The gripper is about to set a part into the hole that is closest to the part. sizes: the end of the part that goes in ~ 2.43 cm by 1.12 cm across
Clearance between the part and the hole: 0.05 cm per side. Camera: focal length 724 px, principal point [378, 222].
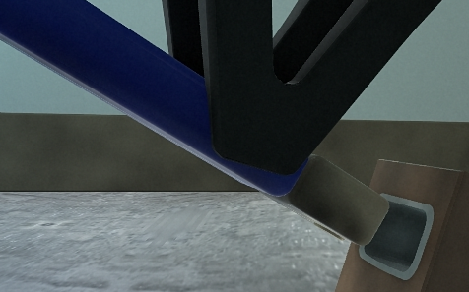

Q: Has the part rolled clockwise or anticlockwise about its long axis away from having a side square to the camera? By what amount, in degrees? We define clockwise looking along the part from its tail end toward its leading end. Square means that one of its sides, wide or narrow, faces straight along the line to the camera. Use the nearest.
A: anticlockwise, 5 deg
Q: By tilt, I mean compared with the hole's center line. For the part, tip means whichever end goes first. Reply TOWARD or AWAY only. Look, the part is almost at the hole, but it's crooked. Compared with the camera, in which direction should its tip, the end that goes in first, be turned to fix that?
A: TOWARD
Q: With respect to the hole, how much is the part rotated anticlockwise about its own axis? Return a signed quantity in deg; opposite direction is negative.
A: 1
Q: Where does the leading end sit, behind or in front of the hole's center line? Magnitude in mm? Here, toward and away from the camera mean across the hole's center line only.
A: behind, 8.5 mm
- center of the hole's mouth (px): [392, 234]
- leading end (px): [356, 219]
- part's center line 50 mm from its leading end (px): [134, 81]
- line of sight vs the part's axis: 64 deg
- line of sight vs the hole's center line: 66 deg
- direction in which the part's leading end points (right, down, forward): [0.75, 0.47, 0.47]
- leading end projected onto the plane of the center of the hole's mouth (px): [377, 225]
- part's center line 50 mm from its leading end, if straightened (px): [105, 138]
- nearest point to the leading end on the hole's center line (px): [370, 227]
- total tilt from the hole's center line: 14 deg
